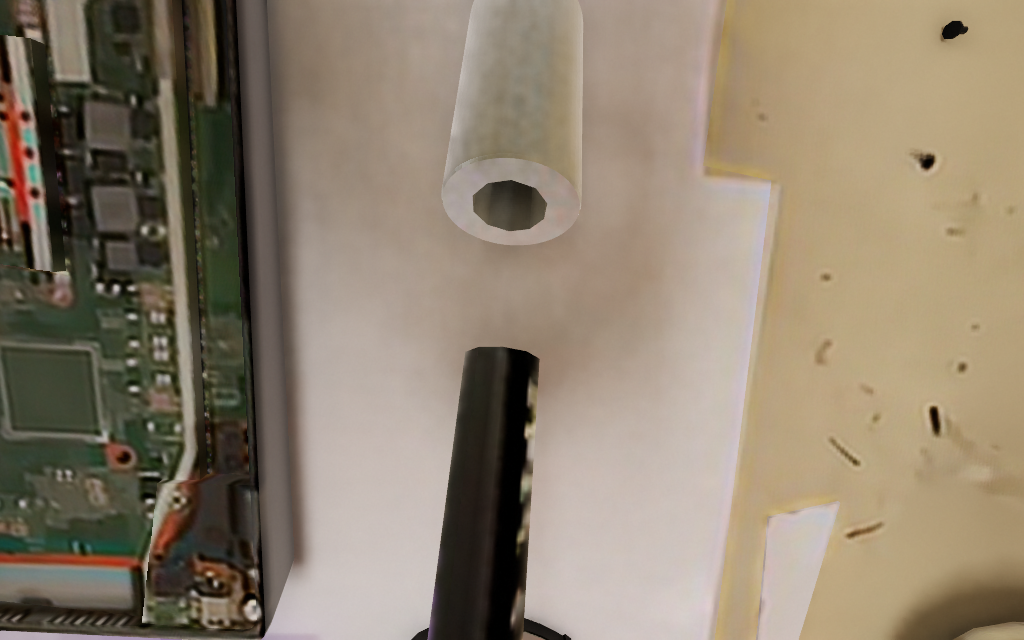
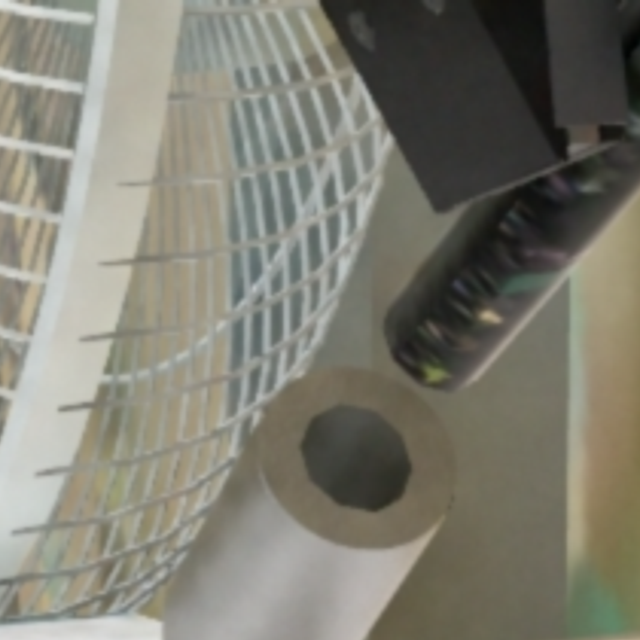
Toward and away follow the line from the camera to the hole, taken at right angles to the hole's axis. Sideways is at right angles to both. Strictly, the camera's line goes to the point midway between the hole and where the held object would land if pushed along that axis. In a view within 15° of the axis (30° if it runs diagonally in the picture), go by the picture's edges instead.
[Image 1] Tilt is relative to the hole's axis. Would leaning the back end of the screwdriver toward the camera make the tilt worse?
No

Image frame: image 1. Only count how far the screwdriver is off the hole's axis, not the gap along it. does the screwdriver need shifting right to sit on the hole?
no
